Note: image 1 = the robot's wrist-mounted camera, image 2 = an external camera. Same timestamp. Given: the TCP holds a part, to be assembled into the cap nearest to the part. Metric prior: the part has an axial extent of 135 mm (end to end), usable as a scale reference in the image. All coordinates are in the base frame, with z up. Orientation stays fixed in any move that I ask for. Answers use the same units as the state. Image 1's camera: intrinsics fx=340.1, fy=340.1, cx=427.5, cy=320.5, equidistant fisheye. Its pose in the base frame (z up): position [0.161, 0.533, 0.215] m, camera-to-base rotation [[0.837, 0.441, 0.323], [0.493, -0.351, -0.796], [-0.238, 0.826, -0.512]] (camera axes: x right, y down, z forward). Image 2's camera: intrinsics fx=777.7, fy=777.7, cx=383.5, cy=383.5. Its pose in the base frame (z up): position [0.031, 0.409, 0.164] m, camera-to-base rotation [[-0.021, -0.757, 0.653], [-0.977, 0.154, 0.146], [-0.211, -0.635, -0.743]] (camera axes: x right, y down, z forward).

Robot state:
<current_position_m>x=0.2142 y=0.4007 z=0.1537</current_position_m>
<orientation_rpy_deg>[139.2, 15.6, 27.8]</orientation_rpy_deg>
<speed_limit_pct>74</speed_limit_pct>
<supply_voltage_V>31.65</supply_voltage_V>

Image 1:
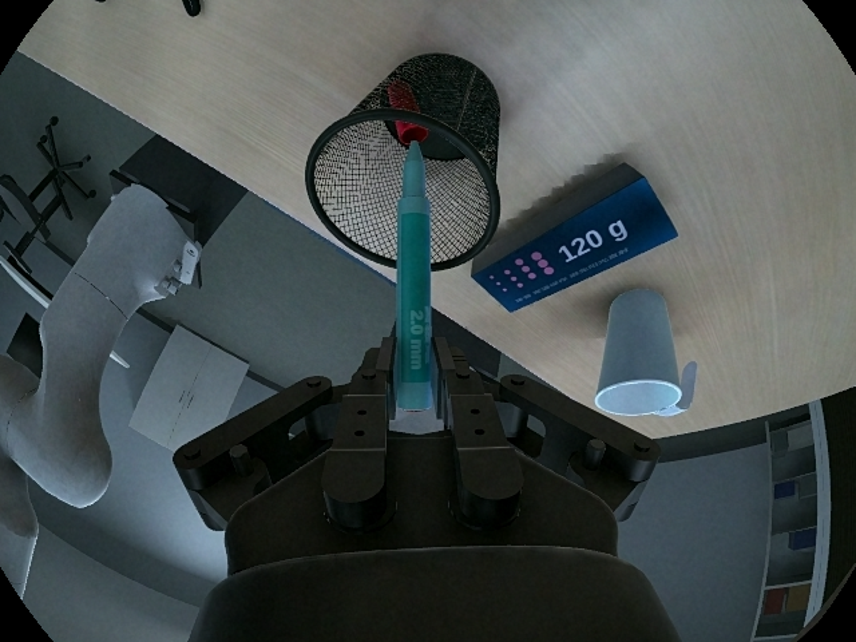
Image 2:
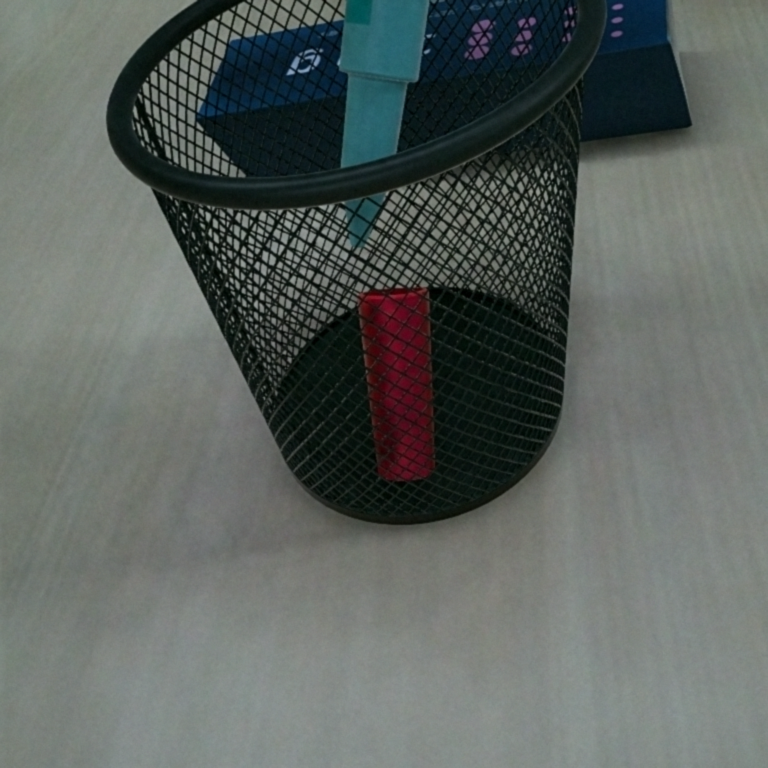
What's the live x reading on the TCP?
0.2142 m
